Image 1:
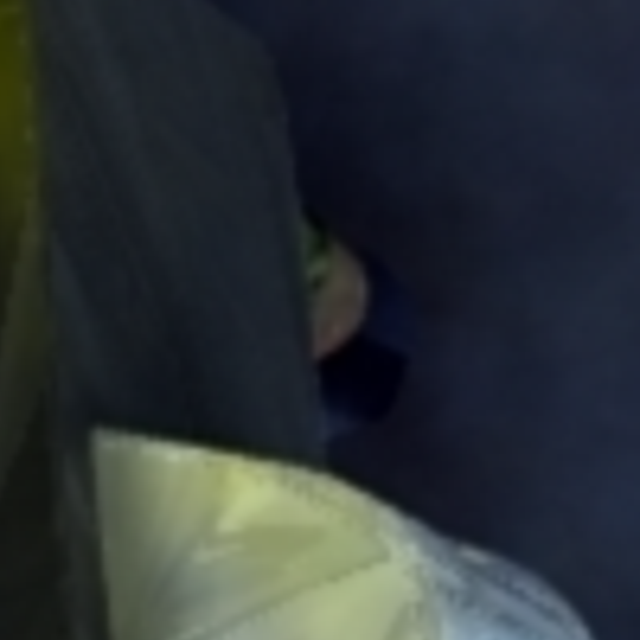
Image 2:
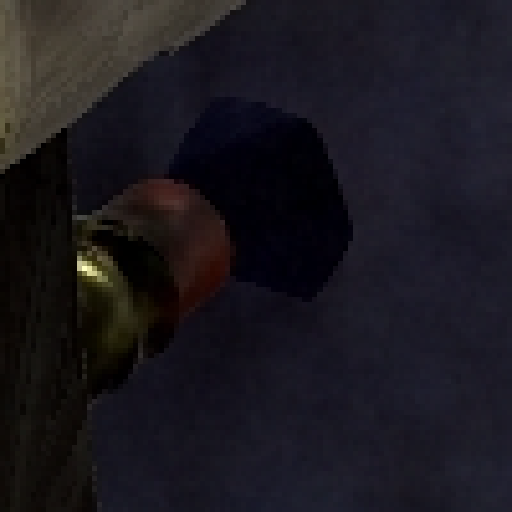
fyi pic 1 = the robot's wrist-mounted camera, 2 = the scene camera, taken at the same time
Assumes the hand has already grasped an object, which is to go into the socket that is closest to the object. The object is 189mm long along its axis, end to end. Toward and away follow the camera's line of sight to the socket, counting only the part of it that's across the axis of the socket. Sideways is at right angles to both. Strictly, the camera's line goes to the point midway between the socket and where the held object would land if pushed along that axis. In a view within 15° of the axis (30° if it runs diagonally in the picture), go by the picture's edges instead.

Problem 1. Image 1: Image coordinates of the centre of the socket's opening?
(319, 338)

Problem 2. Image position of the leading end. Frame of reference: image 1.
(315, 306)

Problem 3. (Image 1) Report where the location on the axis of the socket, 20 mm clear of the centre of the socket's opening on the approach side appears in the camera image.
(149, 261)

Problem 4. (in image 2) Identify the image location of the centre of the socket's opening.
(257, 206)

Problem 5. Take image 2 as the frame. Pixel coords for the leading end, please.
(182, 232)

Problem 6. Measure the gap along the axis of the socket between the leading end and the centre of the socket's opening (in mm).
4

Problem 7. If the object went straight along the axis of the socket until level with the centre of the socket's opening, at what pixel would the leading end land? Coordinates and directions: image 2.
(231, 211)

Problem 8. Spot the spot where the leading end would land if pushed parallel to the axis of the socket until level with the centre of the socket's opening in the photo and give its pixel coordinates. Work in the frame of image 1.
(344, 319)

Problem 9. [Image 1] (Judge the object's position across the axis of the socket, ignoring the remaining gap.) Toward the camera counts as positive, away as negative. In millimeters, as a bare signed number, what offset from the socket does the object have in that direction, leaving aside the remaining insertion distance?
1

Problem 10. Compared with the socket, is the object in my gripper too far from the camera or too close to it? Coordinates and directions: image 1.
It's too close to the camera.

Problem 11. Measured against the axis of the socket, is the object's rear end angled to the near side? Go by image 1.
no

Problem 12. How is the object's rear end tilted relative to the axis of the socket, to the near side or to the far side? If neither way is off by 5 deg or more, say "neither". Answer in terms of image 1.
far side

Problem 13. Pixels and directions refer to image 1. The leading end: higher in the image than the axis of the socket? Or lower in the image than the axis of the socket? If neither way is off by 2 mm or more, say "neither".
neither

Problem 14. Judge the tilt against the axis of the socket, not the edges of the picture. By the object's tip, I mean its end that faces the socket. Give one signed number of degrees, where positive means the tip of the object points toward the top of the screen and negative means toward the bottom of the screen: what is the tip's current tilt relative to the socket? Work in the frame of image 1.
-6

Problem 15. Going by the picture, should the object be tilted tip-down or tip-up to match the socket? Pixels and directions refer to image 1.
tip-up

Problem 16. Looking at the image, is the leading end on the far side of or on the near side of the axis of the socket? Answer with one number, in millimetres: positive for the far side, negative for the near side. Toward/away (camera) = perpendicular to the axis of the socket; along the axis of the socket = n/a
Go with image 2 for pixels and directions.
2

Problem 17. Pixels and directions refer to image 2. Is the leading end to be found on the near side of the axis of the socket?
no
